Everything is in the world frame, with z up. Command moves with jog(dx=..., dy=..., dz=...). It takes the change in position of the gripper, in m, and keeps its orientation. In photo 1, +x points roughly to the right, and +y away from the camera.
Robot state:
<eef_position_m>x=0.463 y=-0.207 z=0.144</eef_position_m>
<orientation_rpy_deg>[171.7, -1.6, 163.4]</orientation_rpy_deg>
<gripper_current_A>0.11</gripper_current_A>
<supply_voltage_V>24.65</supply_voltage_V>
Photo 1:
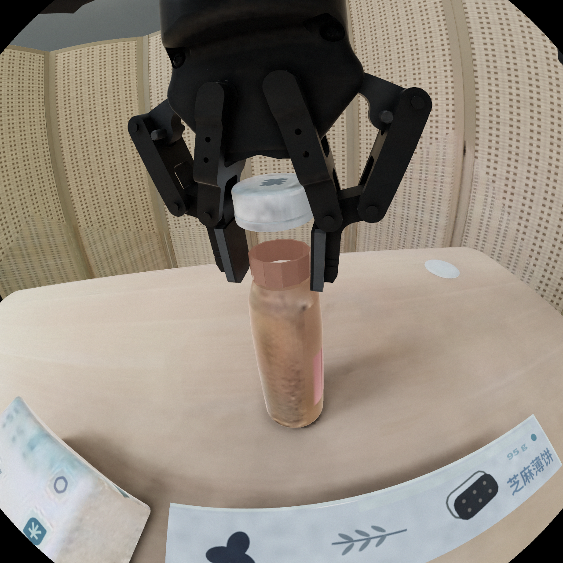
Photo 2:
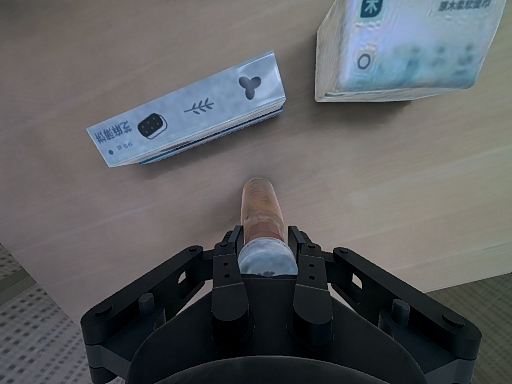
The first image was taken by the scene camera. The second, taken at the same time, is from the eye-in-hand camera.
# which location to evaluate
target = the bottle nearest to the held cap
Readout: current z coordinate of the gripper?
0.144 m
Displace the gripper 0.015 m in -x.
jog(dx=-0.015, dy=0.000, dz=0.000)
